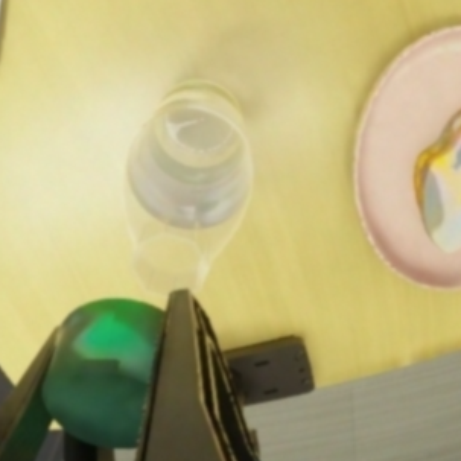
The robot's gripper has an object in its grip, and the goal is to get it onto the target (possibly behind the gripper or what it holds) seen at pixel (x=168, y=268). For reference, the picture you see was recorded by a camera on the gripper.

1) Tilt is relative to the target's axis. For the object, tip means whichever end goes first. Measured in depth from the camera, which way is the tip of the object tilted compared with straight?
Toward the camera
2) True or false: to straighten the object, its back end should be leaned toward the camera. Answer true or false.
true
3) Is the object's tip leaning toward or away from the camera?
It's leaning toward the camera.
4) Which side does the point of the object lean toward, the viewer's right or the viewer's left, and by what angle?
The viewer's left, 5°
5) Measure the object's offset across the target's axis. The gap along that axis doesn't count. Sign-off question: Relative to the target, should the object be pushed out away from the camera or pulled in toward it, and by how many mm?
Out away from the camera, 0.8 mm
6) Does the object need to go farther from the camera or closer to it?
Farther from the camera, by 0.8 mm.
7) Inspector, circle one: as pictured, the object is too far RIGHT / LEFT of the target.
Left
